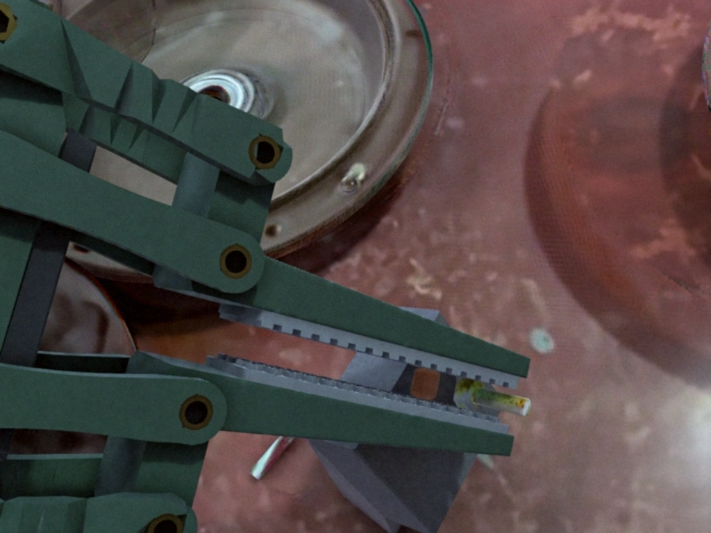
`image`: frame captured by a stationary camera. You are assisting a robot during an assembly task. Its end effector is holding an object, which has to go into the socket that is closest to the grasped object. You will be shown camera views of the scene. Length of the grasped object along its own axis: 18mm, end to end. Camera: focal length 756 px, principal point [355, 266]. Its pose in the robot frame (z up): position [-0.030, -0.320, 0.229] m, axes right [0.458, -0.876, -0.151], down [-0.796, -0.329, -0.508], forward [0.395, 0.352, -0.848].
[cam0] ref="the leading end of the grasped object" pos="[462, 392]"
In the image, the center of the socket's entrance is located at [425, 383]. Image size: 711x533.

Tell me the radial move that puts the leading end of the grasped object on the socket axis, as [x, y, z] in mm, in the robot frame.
[0.1, 0.4, 0.6]
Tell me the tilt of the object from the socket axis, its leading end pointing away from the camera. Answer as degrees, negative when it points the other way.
-6.9
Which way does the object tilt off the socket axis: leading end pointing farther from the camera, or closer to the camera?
Closer
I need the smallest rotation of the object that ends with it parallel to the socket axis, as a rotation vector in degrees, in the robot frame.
[-6, -1, -2]
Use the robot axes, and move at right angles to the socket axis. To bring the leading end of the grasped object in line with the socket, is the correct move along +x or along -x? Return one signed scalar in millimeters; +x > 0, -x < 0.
0
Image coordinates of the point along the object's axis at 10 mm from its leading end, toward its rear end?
[498, 399]
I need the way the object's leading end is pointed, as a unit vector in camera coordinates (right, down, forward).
[-0.76, -0.06, 0.65]
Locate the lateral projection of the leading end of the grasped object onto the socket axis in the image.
[461, 390]
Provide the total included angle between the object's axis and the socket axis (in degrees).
6.9
